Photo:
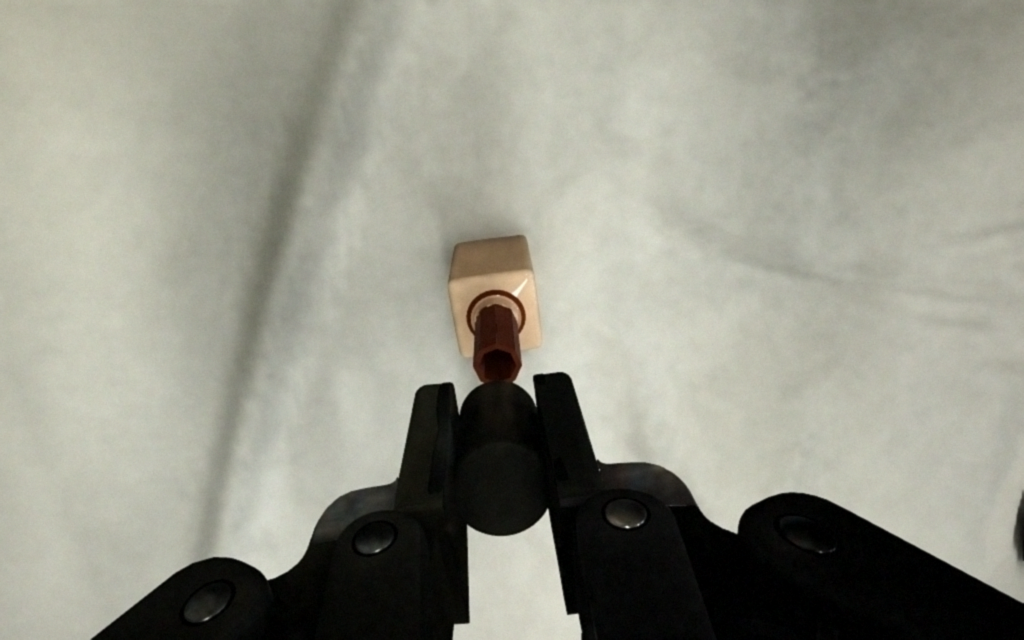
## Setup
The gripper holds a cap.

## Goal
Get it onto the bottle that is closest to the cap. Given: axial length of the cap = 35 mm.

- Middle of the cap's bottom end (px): (498, 417)
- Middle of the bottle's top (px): (497, 365)
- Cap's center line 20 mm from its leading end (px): (500, 454)
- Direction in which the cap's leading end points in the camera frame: [-0.03, -0.18, 0.98]
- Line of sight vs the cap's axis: 19 degrees

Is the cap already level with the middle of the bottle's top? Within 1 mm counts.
No
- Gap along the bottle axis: 29.1 mm
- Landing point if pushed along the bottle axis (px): (496, 357)

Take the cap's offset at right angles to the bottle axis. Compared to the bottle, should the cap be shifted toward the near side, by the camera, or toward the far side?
Toward the far side, 2.4 mm.

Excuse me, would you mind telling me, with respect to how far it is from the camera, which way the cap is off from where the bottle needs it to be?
Too near the camera

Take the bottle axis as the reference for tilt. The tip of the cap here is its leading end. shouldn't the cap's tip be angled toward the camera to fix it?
yes

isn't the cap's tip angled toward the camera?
no
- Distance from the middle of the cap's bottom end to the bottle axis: 2.4 mm
